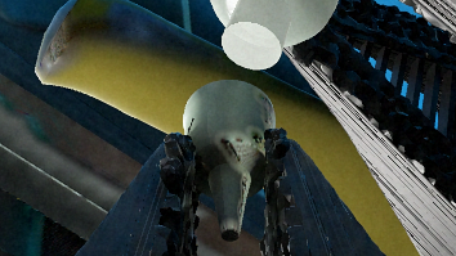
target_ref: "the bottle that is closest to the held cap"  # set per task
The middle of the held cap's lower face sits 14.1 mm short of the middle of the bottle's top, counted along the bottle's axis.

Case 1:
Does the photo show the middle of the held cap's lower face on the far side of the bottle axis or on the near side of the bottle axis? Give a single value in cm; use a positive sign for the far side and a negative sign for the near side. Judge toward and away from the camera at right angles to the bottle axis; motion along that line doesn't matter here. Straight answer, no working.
0.3

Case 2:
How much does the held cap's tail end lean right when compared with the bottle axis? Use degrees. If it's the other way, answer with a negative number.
13

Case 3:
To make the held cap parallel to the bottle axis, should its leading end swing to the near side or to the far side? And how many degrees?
11° to the near side

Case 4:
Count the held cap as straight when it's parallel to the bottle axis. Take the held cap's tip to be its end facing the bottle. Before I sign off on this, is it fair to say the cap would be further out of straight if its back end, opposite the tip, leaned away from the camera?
No

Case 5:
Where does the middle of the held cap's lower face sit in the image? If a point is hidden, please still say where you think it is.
[229, 116]

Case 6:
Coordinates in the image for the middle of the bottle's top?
[251, 46]

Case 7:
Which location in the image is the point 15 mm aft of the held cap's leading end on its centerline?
[229, 185]

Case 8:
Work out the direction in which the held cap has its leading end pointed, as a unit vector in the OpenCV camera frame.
[0.00, -0.48, 0.88]

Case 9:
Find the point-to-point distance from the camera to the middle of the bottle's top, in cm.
11.5 cm

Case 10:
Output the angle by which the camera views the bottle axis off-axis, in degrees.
43

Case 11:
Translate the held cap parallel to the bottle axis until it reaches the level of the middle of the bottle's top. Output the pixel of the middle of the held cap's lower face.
[251, 60]

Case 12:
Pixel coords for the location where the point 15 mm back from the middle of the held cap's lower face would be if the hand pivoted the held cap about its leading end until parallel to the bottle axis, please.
[200, 190]

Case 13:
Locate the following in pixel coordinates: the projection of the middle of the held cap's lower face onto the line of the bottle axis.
[229, 102]
